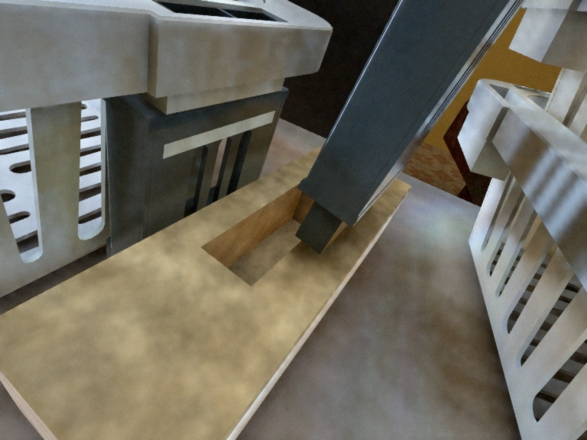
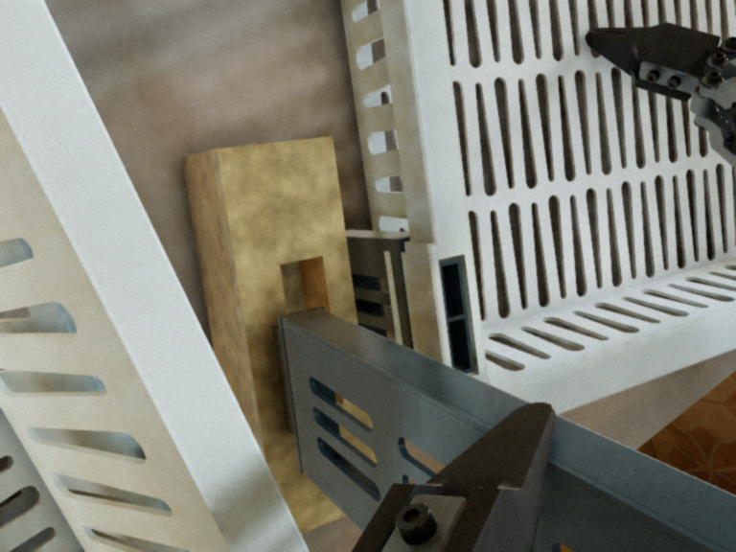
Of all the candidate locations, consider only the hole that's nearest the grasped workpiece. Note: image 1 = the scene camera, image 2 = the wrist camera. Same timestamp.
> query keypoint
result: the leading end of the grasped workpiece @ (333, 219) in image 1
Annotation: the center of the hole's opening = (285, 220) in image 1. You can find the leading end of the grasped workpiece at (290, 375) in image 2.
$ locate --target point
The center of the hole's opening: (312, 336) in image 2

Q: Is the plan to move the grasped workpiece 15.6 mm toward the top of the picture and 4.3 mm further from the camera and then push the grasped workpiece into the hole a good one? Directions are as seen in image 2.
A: Not yet. Tilt the grasped workpiece's back end 6° toward the top of the picture, pivoting on its leading end. Then make that move, and push it straight in.
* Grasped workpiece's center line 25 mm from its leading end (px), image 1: (374, 156)
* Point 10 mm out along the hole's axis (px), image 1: (294, 195)
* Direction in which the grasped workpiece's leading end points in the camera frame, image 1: [-0.39, 0.72, 0.58]
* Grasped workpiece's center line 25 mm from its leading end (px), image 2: (318, 394)
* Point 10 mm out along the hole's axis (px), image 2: (325, 339)
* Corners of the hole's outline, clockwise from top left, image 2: (279, 264), (322, 256), (343, 403), (302, 416)
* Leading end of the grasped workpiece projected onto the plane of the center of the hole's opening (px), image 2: (288, 374)
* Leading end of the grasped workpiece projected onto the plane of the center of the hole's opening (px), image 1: (331, 224)

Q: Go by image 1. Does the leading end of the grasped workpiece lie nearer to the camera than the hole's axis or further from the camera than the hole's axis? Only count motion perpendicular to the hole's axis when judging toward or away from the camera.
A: Further
